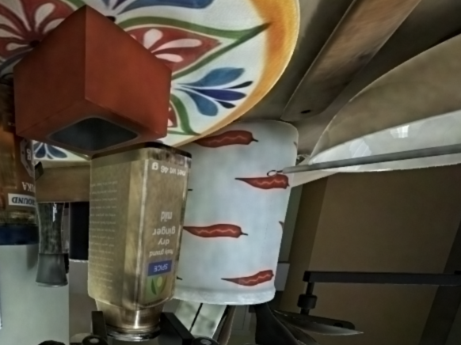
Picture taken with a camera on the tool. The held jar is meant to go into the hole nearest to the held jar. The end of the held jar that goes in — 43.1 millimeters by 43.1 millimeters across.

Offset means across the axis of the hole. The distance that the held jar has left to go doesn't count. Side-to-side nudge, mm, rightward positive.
-28.9 mm

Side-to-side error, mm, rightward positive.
28.9 mm

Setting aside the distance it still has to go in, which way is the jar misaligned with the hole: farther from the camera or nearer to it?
Nearer

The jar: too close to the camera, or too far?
Too close

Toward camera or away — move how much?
28.6 mm away from the camera.

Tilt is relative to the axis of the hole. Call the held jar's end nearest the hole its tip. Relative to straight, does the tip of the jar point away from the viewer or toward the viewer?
toward
